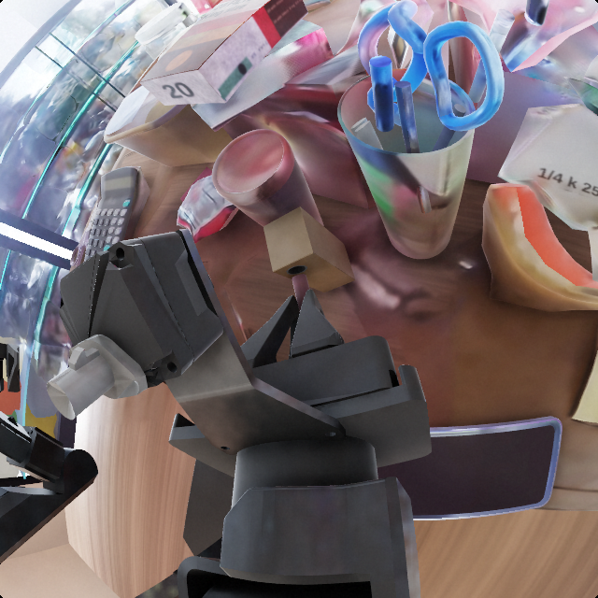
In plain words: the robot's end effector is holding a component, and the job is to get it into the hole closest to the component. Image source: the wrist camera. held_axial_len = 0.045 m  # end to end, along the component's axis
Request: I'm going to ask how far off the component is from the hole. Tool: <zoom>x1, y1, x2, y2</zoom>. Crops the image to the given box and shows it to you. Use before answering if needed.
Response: <zoom>260, 230, 360, 330</zoom>
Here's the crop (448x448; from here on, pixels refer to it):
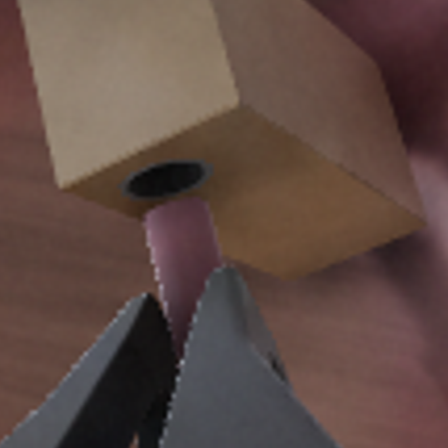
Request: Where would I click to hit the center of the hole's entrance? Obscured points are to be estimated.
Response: (165, 180)
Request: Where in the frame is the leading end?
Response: (176, 212)
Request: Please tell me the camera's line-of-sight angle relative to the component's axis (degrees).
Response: 69
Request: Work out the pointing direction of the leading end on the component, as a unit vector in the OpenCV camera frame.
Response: [-0.23, -0.93, 0.30]
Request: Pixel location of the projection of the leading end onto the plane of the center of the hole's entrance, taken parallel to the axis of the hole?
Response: (170, 191)
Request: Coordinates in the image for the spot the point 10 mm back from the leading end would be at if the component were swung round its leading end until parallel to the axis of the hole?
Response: (191, 275)
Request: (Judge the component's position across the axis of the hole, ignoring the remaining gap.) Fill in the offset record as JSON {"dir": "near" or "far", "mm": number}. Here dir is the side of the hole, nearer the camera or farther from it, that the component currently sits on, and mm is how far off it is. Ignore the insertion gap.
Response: {"dir": "far", "mm": 4.7}
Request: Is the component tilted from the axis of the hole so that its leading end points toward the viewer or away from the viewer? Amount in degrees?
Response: 0°
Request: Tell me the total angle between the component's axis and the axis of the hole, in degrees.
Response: 0
